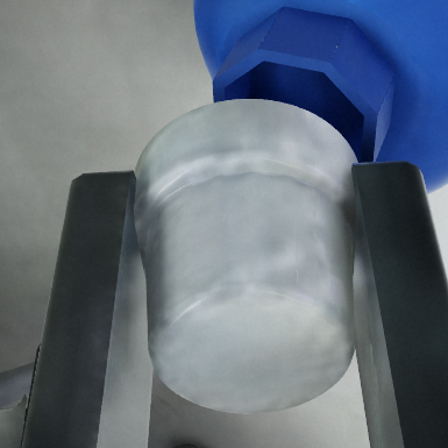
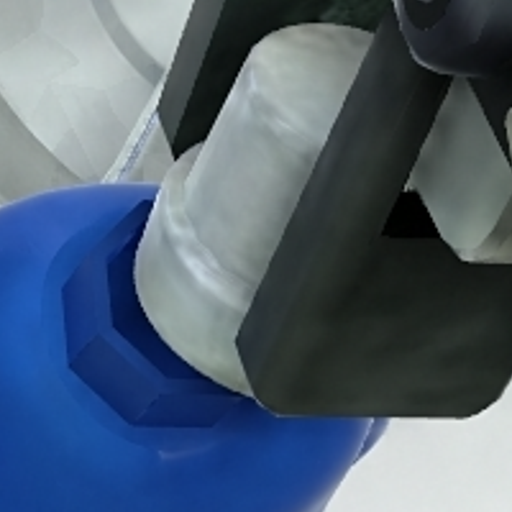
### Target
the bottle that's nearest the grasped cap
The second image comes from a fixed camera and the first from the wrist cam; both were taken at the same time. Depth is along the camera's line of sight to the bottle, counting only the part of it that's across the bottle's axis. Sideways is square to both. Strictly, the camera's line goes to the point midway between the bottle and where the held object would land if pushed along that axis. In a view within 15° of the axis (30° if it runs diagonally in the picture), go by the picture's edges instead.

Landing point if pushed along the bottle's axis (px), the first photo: [266, 151]
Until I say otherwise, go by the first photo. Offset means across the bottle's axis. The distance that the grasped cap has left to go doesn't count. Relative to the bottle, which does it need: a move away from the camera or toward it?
toward
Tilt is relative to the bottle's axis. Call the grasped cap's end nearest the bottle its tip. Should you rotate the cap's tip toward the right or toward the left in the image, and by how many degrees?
Toward the right, 20°
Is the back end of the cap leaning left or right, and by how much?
Right, 20°
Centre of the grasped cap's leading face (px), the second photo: [272, 303]
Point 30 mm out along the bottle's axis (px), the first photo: [185, 328]
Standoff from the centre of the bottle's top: 0.63 cm
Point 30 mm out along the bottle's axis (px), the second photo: [331, 144]
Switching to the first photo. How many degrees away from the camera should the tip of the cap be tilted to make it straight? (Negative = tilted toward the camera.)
-8°
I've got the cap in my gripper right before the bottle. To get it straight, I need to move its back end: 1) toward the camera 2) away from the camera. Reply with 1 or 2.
2
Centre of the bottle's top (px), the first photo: [291, 125]
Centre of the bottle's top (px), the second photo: [193, 297]
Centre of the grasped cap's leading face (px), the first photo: [246, 187]
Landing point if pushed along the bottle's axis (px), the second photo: [244, 331]
